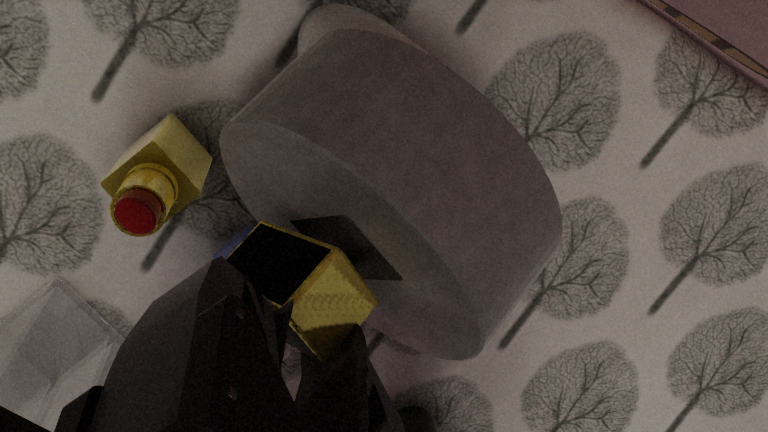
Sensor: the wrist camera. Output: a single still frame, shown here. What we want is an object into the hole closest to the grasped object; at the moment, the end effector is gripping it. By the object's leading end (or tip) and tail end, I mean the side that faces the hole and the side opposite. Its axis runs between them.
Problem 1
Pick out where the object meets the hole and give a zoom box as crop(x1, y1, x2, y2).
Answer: crop(210, 130, 440, 360)
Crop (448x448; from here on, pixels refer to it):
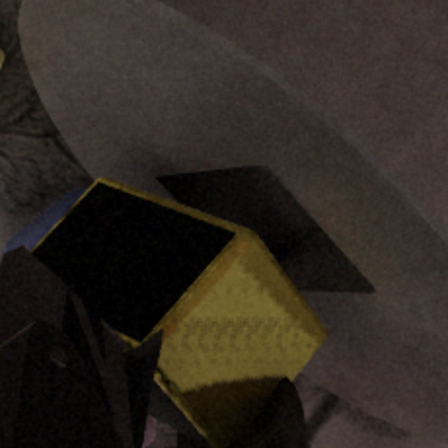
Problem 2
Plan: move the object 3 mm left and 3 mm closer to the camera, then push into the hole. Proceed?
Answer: Not yet. That move goes the wrong way. Twist the object 19 degrees counterclockwise, as seen from its tail end. Move the object 3 mm right and 3 mm closer to the camera. Then push it straight in.
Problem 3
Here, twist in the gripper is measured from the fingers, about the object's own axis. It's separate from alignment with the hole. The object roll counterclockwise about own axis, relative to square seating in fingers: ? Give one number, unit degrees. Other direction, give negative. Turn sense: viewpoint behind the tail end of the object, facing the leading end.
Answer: -10
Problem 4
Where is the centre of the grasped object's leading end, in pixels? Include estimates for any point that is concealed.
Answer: (216, 250)
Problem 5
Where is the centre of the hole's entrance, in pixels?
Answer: (260, 232)
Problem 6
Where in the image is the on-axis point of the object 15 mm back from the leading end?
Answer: (142, 334)
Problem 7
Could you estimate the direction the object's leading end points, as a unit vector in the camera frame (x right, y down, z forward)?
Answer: [0.61, -0.71, 0.35]
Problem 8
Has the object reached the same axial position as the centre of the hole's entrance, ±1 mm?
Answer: No
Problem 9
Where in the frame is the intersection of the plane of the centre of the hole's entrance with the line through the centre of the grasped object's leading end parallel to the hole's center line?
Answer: (241, 222)
